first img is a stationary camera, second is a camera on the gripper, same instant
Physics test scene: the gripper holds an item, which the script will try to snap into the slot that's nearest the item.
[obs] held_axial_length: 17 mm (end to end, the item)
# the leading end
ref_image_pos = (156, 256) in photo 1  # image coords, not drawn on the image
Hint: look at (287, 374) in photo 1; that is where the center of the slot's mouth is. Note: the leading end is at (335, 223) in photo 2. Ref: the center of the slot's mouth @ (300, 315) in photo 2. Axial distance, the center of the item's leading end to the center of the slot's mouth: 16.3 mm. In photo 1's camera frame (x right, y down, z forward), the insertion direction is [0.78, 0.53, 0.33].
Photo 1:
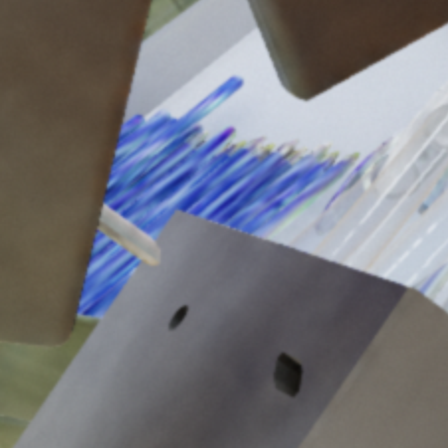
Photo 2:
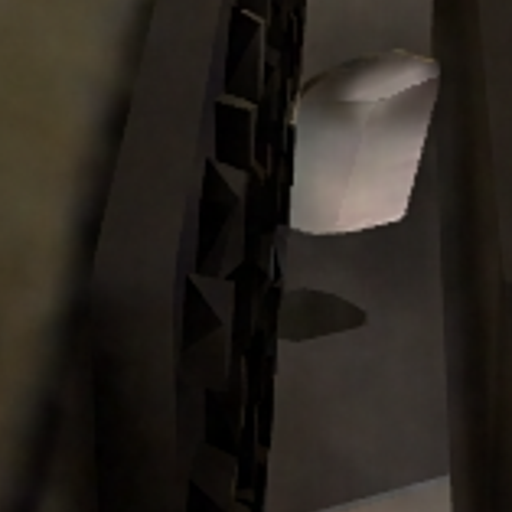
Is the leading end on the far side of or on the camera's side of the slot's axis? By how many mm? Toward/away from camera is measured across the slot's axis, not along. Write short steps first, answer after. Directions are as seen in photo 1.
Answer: Photo 1: leading end at (156, 256), slot at (287, 374)
Photo 2: leading end at (335, 223), slot at (300, 315)
Let g be the gap along the axis, d the offset away from photo 1's camera, and s the offset downward in photo 1
s ≈ -1.7 mm
In photo 1 it looks 15.0 mm out along the axis: 0.92 g + 0.39 d = 15.0
In photo 2 it looks 0.6 mm across the axis (right is positive): 0.9 d - 0.43 s = 0.6
Solving: g = 16.4 mm, d = -0.1 mm
=> Camera's side, 0.1 mm
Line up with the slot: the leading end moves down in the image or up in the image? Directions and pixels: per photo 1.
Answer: Down
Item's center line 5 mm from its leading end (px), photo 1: (109, 223)
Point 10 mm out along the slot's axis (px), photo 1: (200, 312)
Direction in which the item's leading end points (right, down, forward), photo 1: [0.78, 0.53, 0.32]
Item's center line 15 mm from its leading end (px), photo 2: (372, 82)
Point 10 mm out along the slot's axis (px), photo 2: (318, 243)
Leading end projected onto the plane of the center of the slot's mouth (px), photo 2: (303, 342)
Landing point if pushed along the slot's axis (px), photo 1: (299, 359)
